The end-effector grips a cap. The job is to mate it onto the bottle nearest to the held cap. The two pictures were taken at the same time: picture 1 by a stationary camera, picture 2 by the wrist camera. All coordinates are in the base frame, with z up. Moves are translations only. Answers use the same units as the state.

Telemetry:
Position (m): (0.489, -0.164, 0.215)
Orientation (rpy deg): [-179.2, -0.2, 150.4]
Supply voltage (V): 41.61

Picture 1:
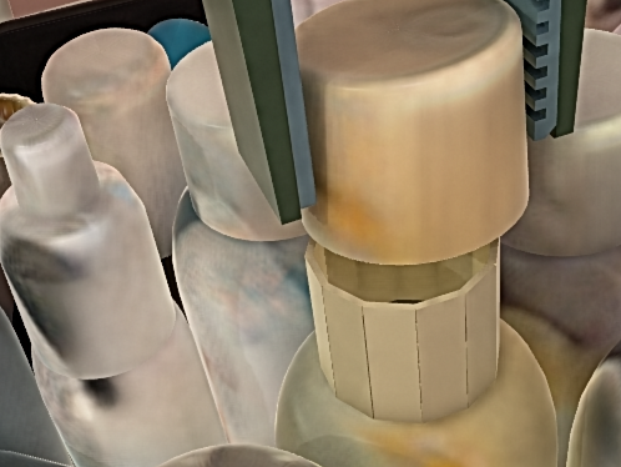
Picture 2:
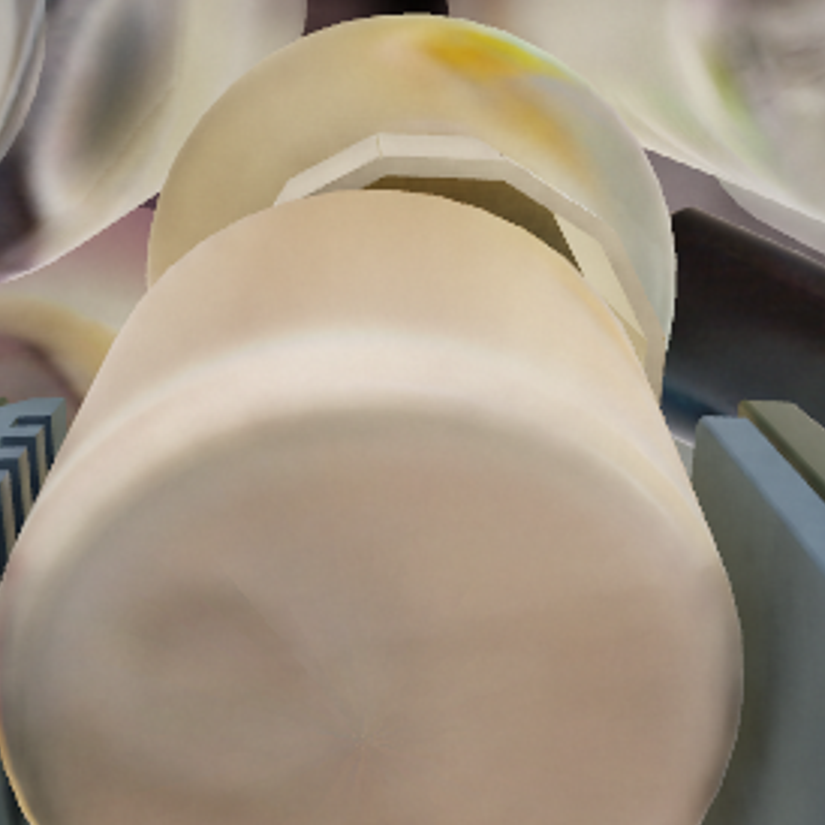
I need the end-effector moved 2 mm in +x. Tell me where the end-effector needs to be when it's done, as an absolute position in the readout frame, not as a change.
(0.491, -0.164, 0.215)
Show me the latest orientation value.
[-179.2, -0.2, 150.4]
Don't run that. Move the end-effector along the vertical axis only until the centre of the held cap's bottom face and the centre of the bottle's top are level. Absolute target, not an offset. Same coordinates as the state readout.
(0.489, -0.164, 0.211)
